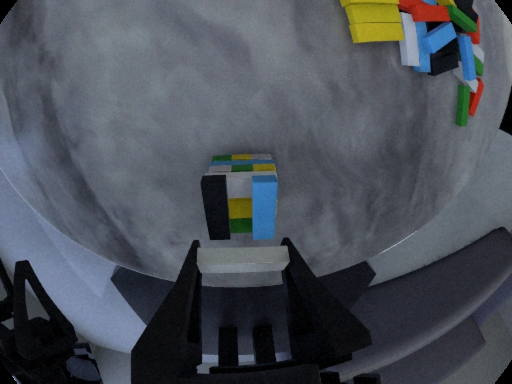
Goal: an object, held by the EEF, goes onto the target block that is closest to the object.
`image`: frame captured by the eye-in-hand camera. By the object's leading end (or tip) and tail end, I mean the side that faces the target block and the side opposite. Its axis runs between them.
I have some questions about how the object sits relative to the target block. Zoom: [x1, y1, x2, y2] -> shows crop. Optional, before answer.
[180, 150, 330, 300]
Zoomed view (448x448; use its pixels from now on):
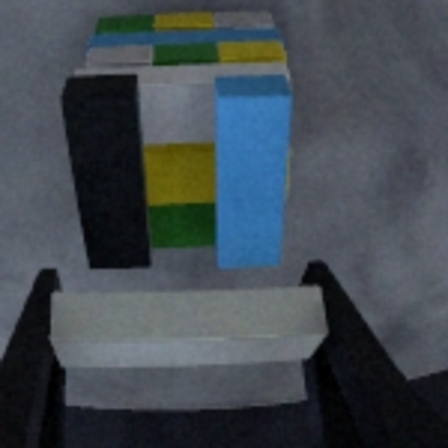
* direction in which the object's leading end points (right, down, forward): [-0.08, -0.78, 0.62]
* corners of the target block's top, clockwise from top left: (143, 153), (216, 150), (216, 204), (147, 206)
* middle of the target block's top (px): (180, 179)

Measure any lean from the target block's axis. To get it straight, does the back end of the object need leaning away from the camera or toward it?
Toward the camera
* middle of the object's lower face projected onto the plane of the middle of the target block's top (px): (181, 178)

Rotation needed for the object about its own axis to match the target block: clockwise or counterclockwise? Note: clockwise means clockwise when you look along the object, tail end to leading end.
counterclockwise
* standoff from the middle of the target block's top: 0.0423 m
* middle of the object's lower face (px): (186, 305)
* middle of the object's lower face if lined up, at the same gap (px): (185, 307)
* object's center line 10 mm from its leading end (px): (189, 353)
